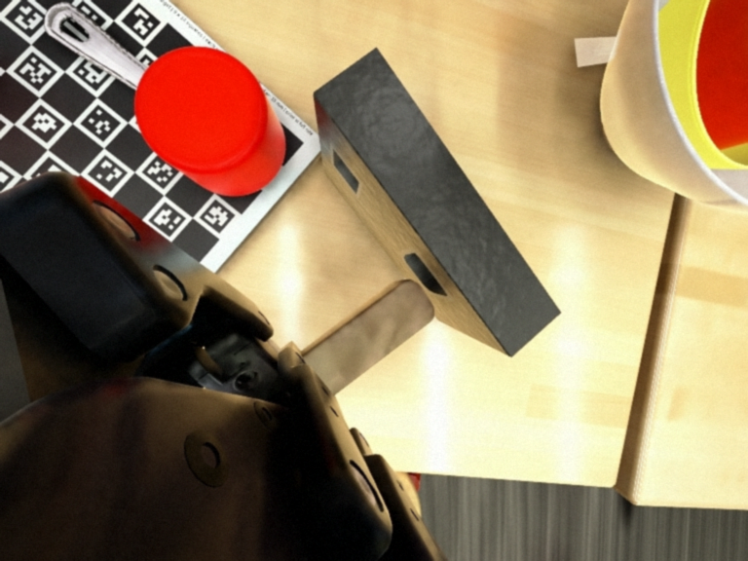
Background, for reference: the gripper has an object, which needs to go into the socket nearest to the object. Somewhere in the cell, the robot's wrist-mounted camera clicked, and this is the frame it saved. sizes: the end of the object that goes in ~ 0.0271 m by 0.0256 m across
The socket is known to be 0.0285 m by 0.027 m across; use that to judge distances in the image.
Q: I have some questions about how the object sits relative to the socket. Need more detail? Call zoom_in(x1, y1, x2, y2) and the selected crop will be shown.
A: zoom_in(300, 210, 490, 400)
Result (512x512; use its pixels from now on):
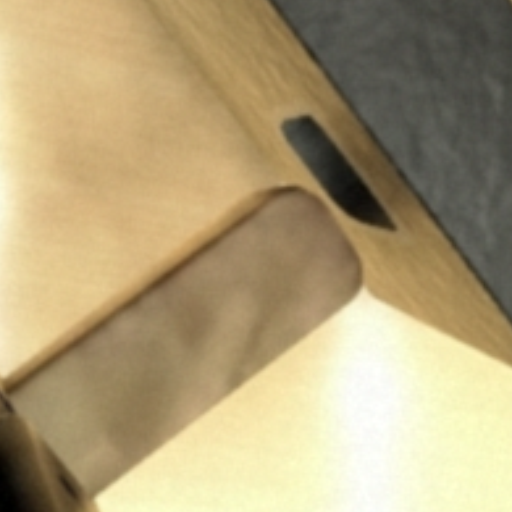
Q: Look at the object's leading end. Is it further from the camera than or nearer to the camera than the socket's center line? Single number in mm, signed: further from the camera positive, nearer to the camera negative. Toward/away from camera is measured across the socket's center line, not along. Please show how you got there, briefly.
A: Leading end at (312, 226), socket at (331, 172)
Gap along the axis ≈ 8.8 mm
Pushed straight in, it lands at (345, 198)
Its miss has a component of 6.6 px further from the camera
Scale that way ≈ 1.2 px/mm
Offset = 6.6 / 1.2 = 5.5 mm
So: 5.5
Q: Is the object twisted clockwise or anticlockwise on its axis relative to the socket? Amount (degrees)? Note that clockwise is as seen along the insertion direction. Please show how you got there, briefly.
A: Across its leading end, its midline runs from (286, 187) to (336, 264)
Matched to the socket, that would run from (285, 187) to (337, 264)
So it's rolled about 2° clockwise
So: Clockwise, 2 degrees
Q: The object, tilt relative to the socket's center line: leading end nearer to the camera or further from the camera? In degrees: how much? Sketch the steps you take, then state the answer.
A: If it were straight, the object would be seen about 80° from end-on
It's seen about 67° from end-on
Its back end leans 80 - 67 = 13° nearer to the camera, so its leading end points further from the camera
So: Further, 13 degrees
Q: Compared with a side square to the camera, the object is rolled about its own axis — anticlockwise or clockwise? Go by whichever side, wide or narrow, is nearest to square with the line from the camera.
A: Clockwise
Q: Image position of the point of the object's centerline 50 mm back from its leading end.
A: (114, 389)
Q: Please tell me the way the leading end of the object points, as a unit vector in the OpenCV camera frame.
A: [0.76, -0.57, 0.31]
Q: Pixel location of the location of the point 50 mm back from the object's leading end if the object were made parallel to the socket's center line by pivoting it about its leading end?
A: (118, 387)
